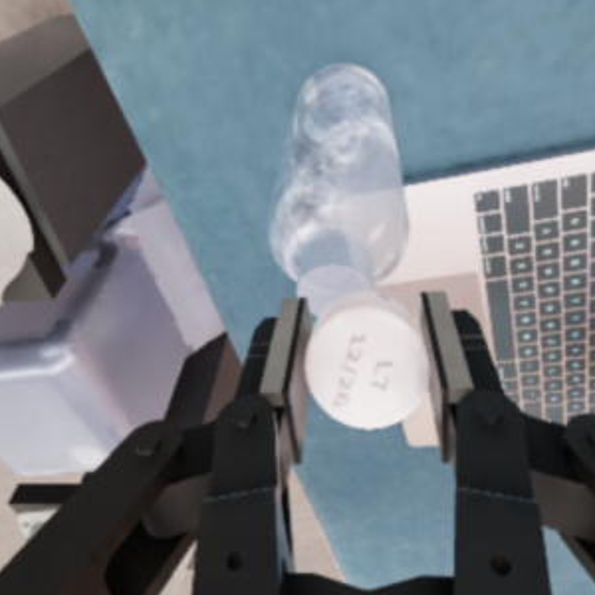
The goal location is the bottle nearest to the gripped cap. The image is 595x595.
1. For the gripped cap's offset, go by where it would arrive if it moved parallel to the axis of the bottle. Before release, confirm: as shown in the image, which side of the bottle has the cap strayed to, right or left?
Right

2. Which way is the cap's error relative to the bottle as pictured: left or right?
Right

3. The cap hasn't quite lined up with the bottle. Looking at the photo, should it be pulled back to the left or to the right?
It should be pulled back to the left.

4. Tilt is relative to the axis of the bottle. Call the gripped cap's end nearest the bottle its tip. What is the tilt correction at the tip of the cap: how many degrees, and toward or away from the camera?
31° toward the camera

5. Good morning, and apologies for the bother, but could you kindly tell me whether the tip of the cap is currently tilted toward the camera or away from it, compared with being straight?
Away

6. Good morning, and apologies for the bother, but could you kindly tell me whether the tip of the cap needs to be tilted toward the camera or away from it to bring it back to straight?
Toward

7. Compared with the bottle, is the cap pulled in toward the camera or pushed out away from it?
Pulled in

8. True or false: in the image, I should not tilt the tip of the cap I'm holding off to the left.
False

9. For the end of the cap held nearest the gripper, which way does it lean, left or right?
left
